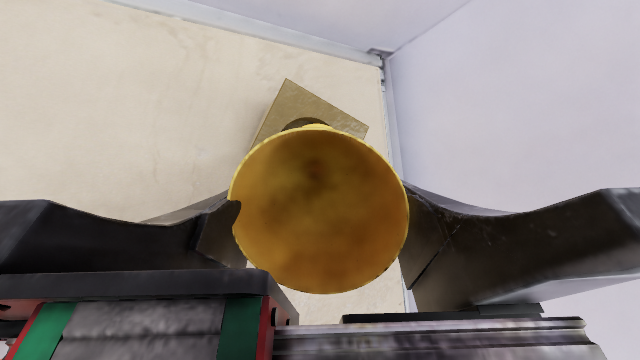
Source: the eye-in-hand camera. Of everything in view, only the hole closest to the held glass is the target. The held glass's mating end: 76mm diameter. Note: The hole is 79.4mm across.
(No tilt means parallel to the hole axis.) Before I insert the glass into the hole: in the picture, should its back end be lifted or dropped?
Lifted
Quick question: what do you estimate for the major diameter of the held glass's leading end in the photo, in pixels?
67 px
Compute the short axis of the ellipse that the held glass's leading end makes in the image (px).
66 px
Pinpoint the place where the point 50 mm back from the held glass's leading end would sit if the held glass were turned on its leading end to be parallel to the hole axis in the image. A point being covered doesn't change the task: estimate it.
[327, 156]
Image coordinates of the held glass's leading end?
[316, 157]
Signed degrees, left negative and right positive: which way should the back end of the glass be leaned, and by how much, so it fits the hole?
+11°
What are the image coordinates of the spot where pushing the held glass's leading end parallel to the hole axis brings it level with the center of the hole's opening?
[314, 158]
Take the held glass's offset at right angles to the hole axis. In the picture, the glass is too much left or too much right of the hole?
Too much right
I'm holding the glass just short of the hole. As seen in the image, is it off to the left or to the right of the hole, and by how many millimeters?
To the right, 6.0 mm
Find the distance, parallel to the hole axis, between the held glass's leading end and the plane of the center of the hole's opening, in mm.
Unclear when looking along the axis: roughly 0 to 23 mm. A side view would settle it.
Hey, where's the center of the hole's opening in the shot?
[309, 151]
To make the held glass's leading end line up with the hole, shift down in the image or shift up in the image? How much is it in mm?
up, 8.1 mm
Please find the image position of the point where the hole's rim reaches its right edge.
[341, 151]
